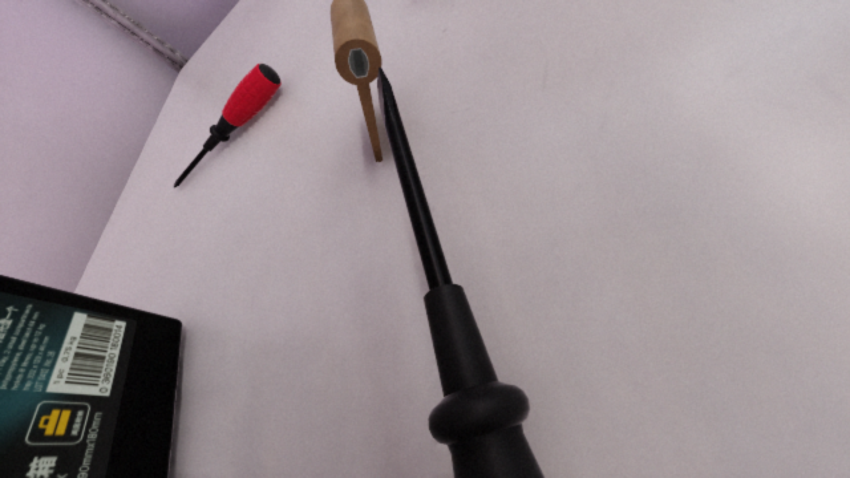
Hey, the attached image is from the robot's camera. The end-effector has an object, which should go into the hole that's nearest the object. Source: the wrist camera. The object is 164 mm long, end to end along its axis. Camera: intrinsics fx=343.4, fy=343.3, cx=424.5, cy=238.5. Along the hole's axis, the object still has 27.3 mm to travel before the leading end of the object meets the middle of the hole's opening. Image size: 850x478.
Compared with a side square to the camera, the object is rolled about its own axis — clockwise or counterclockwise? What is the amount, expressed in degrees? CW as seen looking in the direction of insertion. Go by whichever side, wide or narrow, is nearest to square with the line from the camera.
22° clockwise

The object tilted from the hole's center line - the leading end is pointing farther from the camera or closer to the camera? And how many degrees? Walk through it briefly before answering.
If it were straight, the object would be seen about 27° from end-on
It's seen about 34° from end-on
Its rear end leans 34 - 27 = 7° farther from the camera, so its leading end points closer to the camera
Answer: 7° closer

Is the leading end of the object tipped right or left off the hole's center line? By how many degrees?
2° left

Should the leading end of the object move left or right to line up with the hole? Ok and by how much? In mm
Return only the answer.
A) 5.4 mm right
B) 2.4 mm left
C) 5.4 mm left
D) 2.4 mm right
C

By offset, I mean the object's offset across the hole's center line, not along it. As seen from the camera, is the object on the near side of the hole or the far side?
near

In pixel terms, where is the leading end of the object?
[379, 75]

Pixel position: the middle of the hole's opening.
[358, 63]

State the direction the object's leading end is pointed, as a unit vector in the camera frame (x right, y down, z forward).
[-0.24, -0.83, 0.50]

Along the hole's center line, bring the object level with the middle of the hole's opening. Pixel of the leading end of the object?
[369, 34]
